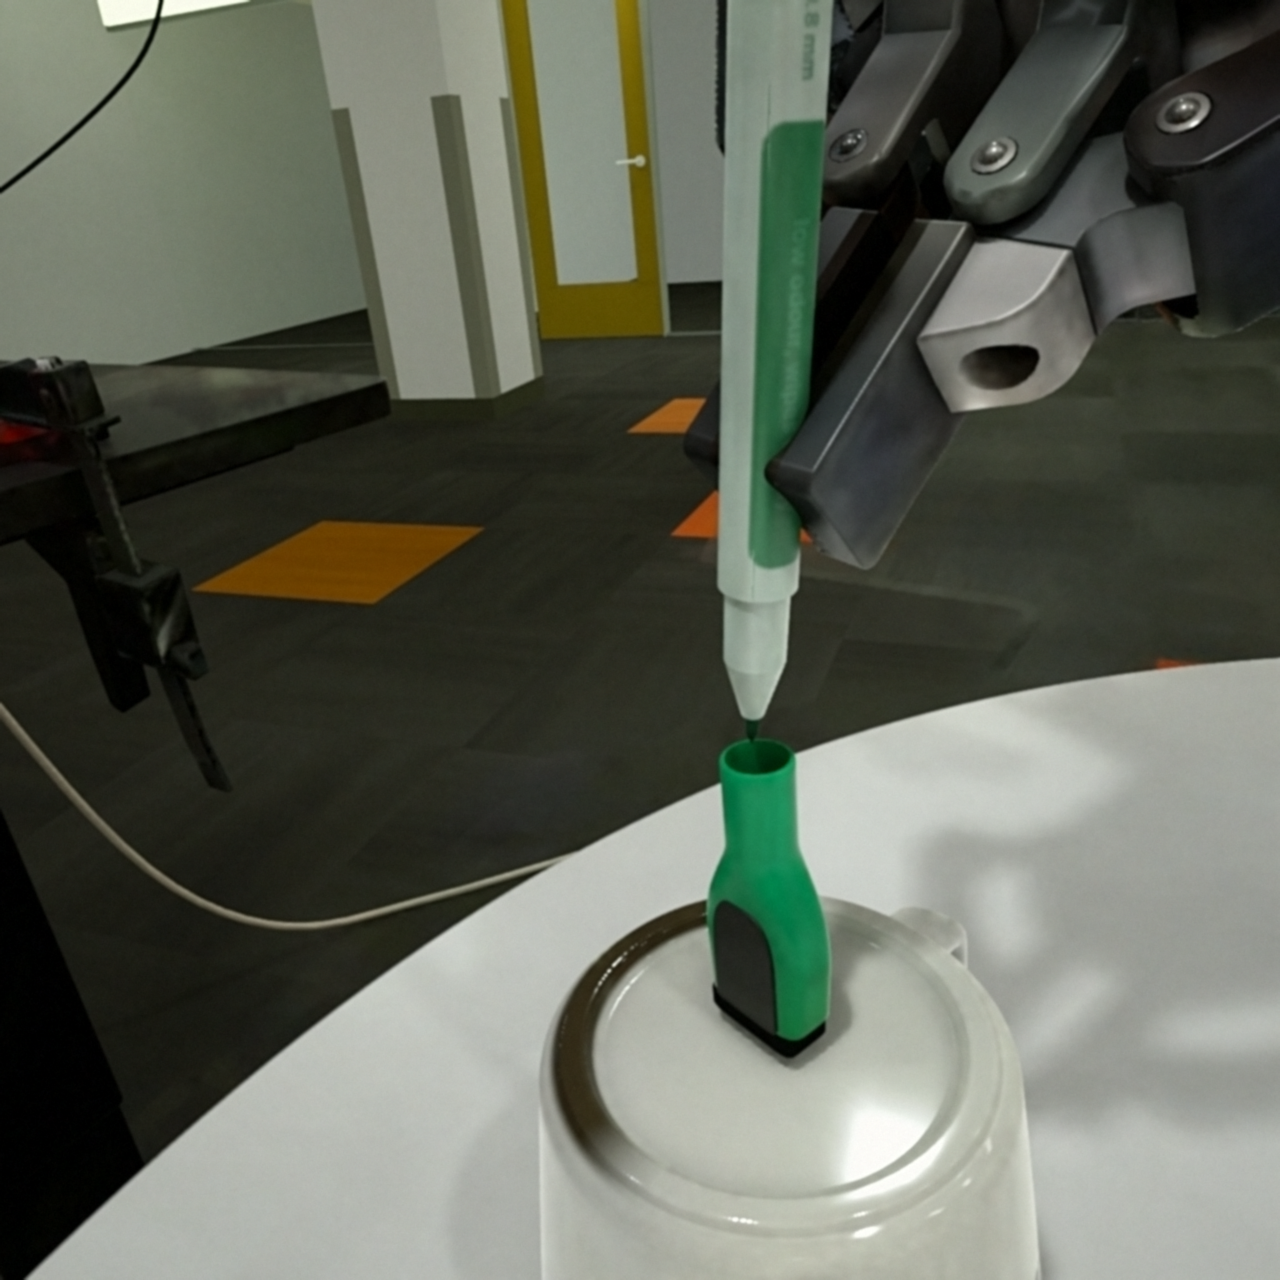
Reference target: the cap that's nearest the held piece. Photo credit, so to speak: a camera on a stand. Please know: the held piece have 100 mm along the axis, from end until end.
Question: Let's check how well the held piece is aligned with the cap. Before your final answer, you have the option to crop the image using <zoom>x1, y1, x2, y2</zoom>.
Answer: <zoom>640, 580, 900, 840</zoom>
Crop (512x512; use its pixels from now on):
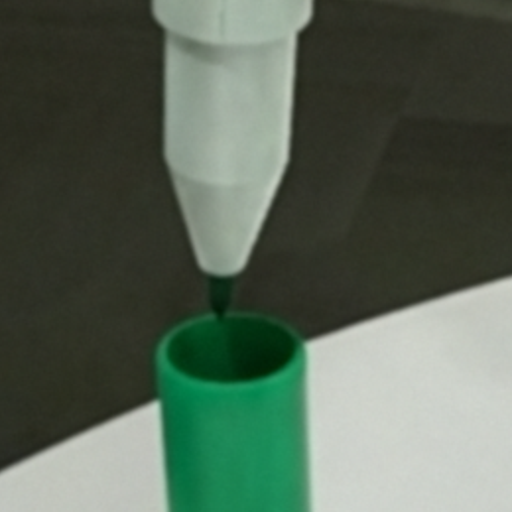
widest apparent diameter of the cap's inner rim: 130 px
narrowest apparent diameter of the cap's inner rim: 67 px
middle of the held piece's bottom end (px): (219, 322)
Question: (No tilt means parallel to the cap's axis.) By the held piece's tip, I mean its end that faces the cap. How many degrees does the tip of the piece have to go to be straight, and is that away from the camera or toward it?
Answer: 5°, toward the camera
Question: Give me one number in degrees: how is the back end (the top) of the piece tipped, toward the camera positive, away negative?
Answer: +5°
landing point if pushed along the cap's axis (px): (220, 345)
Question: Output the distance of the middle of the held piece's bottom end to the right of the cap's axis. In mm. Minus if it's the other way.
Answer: -1
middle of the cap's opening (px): (231, 348)
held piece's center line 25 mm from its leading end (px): (231, 9)
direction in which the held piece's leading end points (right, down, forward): [0.02, 0.87, 0.49]
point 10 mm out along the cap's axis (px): (224, 225)
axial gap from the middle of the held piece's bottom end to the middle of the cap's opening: 2 mm
